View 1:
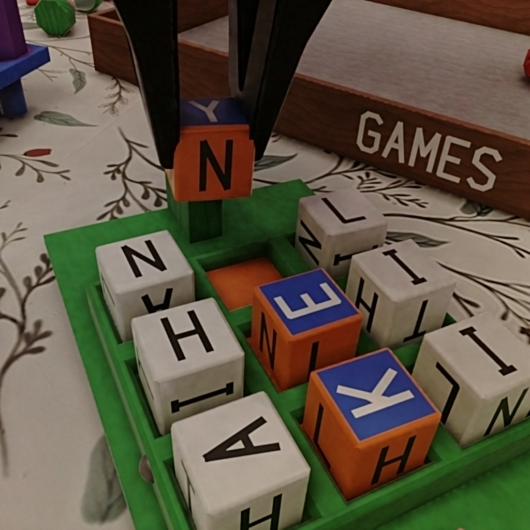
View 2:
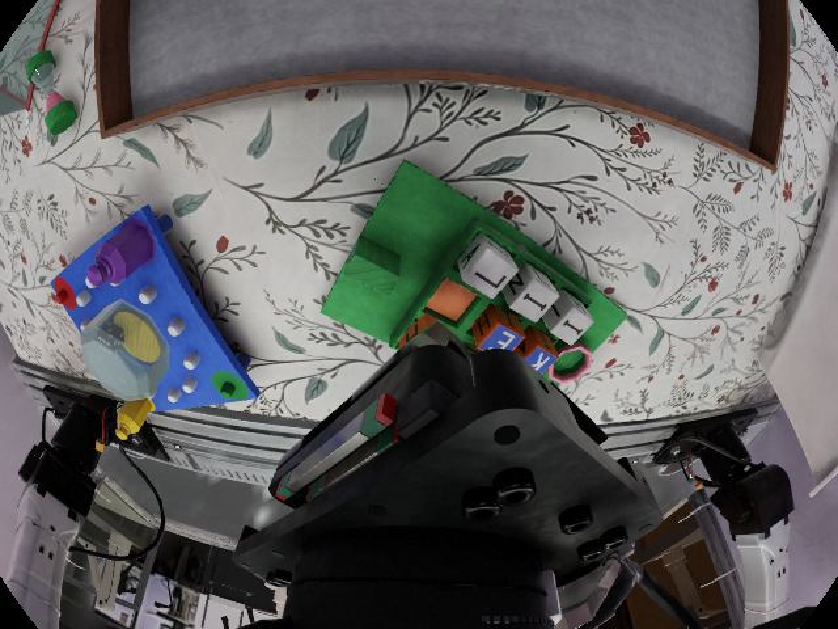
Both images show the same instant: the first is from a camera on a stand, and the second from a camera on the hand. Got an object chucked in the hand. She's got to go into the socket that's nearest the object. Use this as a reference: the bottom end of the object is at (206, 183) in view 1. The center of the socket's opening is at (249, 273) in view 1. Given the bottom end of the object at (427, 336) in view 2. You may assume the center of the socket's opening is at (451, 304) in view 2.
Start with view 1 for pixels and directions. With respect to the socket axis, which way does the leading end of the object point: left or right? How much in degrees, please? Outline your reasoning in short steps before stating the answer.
Leading end at (206, 183)
20 mm back along its center line: (208, 111)
If it were straight, that would be at (205, 112)
The difference has a component of 3.4 px right
At about 4.08 px/mm, that's 3.4 / 4.08 = 0.8 mm
Its back end leans asin(0.8 / 20) = 2° that way, so its leading end points left
=> 2° left
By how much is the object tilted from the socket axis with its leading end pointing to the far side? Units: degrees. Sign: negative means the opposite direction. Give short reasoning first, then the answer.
If it were straight, the object would be seen about 59° from end-on
It's seen about 62° from end-on
Its back end leans 62 - 59 = 3° to the far side, so its leading end points to the near side
=> -3
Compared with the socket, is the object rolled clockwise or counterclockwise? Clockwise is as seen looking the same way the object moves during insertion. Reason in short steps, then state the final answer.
Across its leading end, its midline runs from (169, 185) to (242, 180)
Matched to the socket, that would run from (170, 188) to (240, 177)
So it's rolled about 10° clockwise
=> Clockwise
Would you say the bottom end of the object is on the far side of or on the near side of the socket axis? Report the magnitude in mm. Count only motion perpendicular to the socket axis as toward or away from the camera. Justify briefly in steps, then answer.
View 1: leading end at (206, 183), socket at (249, 273)
View 2: leading end at (427, 336), socket at (451, 304)
Let g be the gap along the axis, d the offset away from view 1's camera, and s the offset to the right in view 1
s ≈ -12.1 mm
In view 1 it looks 23.7 mm out along the axis: 0.76 g + 0.65 d + 0.03 s = 23.7
In view 2 it looks 13.0 mm out along the axis: 0.55 g - 0.77 d - 0.33 s = 13.0
Solving: g = 25.9 mm, d = 6.8 mm
=> 6.8 mm to the far side
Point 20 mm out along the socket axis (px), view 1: (252, 216)
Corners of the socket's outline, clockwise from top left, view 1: (197, 259), (268, 241), (305, 287), (228, 310)
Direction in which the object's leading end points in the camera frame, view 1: [-0.08, 0.81, 0.59]
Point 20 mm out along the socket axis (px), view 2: (456, 326)
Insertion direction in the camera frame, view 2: [-0.02, -0.56, 0.82]
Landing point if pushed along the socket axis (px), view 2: (425, 306)
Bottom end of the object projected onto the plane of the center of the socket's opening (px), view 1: (208, 258)
